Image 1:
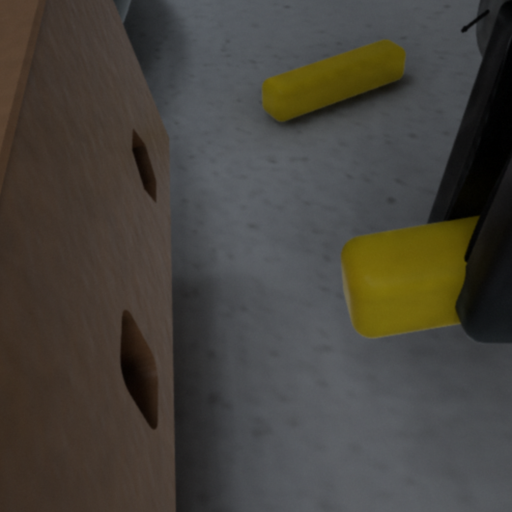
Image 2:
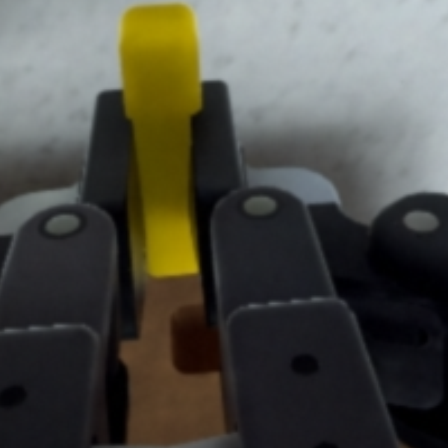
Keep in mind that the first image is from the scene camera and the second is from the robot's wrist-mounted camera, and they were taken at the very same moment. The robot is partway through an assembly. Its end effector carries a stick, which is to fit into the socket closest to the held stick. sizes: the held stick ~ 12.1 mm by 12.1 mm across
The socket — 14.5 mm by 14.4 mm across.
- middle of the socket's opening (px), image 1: x=140, y=369
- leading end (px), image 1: x=345, y=290
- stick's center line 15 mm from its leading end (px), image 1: x=451, y=272
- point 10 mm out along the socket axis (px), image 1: x=208, y=352
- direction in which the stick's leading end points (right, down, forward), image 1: [-0.99, 0.17, 0.02]
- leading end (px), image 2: x=175, y=254
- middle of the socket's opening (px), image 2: x=205, y=337
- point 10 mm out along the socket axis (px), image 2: x=204, y=311
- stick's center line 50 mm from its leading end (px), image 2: x=158, y=33
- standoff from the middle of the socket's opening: 30.6 mm
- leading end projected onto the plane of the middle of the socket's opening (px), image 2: x=180, y=340
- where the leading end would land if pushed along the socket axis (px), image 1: x=140, y=342
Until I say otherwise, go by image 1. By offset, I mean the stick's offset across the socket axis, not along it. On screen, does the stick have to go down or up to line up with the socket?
Down
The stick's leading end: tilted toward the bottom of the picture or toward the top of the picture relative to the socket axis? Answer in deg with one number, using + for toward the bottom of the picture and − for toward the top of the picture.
-4
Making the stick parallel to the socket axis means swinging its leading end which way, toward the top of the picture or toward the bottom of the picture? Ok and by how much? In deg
down, 4°
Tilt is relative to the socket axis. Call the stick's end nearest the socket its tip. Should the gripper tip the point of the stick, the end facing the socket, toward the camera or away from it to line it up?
Away from it
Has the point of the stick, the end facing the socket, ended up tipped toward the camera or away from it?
Toward the camera
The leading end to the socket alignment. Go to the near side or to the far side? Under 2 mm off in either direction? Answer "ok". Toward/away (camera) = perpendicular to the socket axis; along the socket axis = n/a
near side
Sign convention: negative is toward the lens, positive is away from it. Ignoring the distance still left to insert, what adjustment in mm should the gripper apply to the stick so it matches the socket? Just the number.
-3.5
